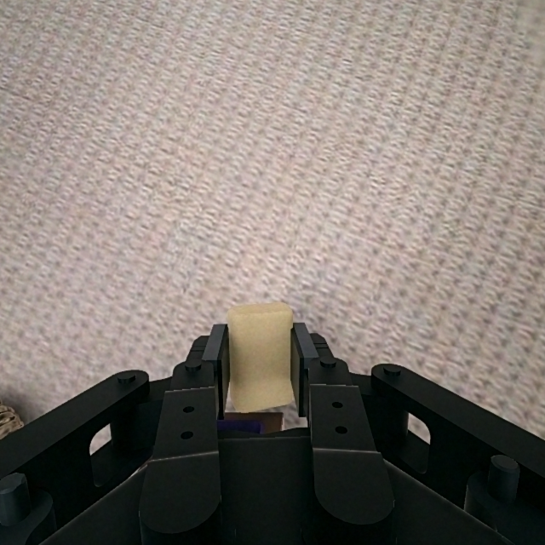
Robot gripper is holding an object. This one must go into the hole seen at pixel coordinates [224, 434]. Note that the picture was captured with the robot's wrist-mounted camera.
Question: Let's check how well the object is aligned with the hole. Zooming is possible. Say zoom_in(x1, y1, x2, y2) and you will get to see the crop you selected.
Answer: zoom_in(90, 240, 350, 500)
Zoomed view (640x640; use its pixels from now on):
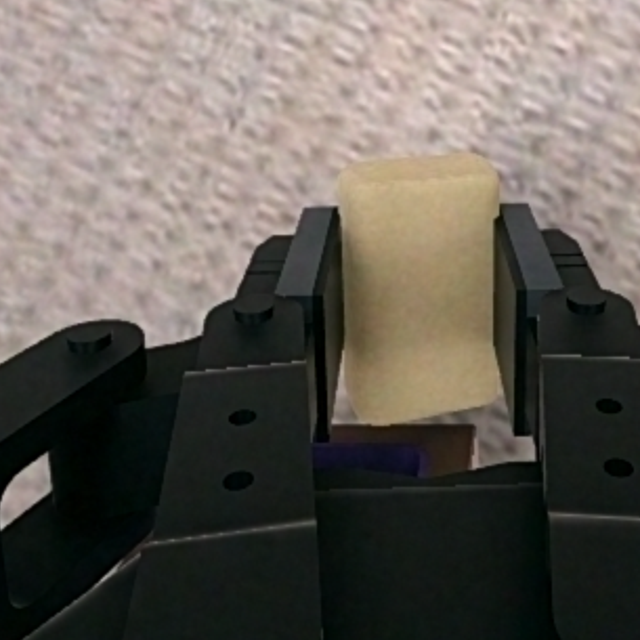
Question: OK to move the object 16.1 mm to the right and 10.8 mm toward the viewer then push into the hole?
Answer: Not yet. That move goes the wrong way. Tilt the object's tail end 3.2° to the left, pivoting on its leading end. Twist it 23.1° clockwise, as seen from its tail end. Move the object 16.1 mm to the left and 10.8 mm toward the viewer. Then push it straight in.
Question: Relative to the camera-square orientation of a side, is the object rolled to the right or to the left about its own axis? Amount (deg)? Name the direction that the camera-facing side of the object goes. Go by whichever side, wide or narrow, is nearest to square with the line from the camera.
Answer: right, 15.6°
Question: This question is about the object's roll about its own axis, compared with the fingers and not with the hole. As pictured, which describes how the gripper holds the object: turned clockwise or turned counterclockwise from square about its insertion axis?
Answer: It's held turned counterclockwise from square.
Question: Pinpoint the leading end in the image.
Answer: [421, 396]
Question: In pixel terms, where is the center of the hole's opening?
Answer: [331, 478]
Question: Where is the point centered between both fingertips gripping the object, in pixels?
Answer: [417, 273]
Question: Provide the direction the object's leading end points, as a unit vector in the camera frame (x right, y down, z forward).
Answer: [0.00, 0.98, 0.22]
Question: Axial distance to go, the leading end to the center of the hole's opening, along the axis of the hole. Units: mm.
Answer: 6.2 mm
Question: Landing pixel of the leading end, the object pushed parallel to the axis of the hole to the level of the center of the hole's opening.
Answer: [423, 428]
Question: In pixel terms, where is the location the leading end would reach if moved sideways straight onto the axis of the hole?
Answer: [328, 444]
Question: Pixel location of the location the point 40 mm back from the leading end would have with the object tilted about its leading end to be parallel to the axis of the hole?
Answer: [405, 176]
